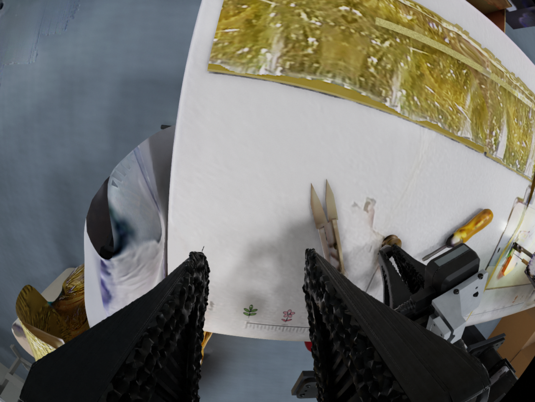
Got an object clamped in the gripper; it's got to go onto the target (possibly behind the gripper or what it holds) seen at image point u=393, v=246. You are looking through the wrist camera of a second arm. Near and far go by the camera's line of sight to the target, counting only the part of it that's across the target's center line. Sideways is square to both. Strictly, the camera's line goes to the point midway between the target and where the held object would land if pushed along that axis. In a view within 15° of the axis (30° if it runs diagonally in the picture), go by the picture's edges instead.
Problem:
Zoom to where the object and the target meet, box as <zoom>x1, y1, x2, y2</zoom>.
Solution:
<zoom>340, 200, 440, 300</zoom>
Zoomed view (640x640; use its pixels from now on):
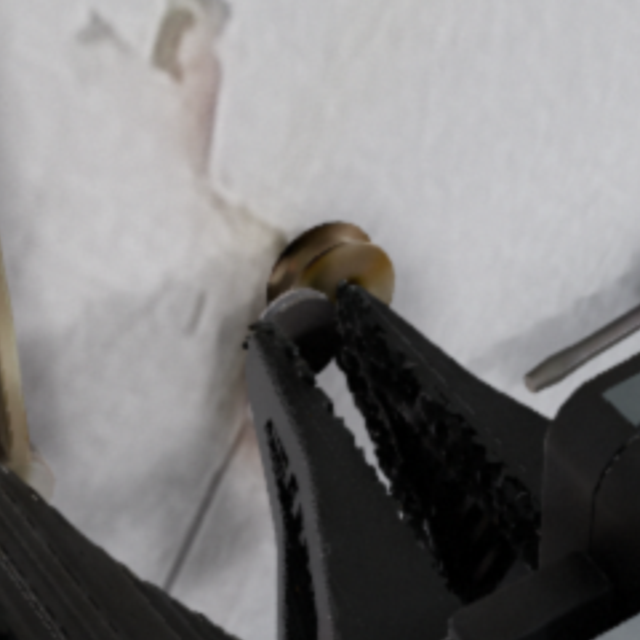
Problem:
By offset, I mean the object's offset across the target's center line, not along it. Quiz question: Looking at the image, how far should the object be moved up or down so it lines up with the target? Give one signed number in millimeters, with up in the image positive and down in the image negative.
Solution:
+10 mm
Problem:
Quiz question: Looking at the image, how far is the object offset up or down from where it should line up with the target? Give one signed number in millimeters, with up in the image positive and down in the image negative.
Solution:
-10 mm
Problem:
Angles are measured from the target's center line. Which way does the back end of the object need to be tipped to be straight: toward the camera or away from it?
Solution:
The back end needs to be tipped away from the camera.
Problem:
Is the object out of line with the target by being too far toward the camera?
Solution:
Yes
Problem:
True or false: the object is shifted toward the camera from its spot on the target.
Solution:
True
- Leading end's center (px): (293, 331)
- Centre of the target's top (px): (341, 300)
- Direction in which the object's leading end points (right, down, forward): [-0.03, -0.26, 0.97]
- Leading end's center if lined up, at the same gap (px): (348, 308)
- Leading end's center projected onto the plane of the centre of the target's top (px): (286, 322)
